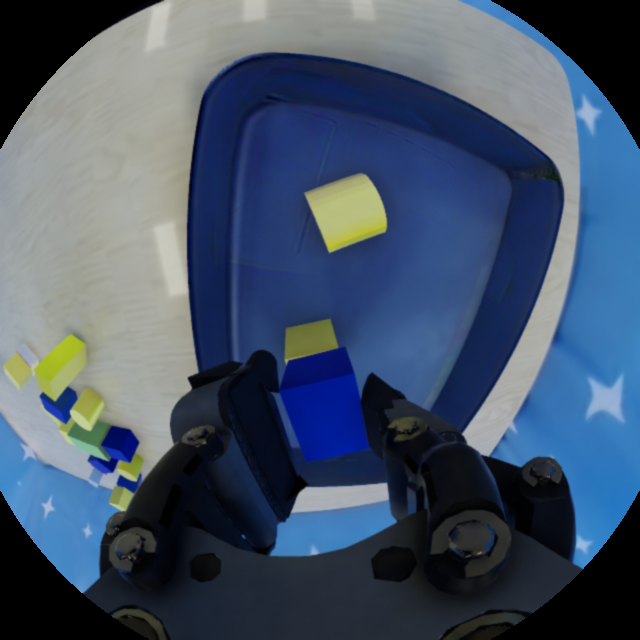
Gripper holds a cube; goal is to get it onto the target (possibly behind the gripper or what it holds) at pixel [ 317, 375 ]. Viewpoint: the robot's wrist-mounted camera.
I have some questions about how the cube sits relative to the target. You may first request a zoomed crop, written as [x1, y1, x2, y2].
[230, 300, 430, 500]
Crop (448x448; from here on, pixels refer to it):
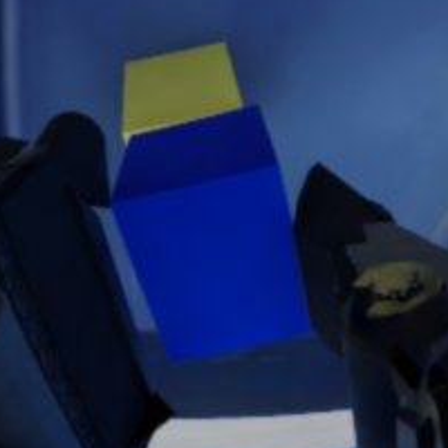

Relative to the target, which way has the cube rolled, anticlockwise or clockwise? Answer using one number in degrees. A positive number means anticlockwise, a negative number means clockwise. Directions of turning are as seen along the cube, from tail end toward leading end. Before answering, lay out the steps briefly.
Across its leading end, its midline runs from (153, 208) to (276, 179)
Matched to the target, that would run from (153, 206) to (276, 181)
So it's rolled about 2° anticlockwise
=> 2

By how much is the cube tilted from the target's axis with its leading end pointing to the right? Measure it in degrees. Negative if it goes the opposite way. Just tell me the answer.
2

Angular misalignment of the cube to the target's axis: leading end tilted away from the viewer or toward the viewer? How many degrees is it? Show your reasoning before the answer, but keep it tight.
If it were straight, the cube would be seen about 44° from end-on
It's seen about 27° from end-on
Its tail end leans 44 - 27 = 17° toward the viewer, so its leading end points away from the viewer
=> 17° away

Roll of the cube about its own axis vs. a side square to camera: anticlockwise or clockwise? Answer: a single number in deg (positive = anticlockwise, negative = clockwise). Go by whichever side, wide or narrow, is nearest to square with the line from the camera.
10

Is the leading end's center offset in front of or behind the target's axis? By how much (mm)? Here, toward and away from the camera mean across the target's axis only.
2.4 mm in front

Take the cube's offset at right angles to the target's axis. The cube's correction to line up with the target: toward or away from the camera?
Away
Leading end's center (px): (214, 194)
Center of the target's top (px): (195, 168)
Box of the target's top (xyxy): [121, 107, 261, 220]
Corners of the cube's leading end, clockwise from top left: (130, 135), (258, 103), (291, 246), (175, 272)
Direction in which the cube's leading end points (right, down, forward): [-0.01, -0.20, 0.98]
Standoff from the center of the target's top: 12.3 mm
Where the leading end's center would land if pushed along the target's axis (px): (209, 158)
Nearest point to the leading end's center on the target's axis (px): (199, 204)
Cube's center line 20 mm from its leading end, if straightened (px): (225, 265)
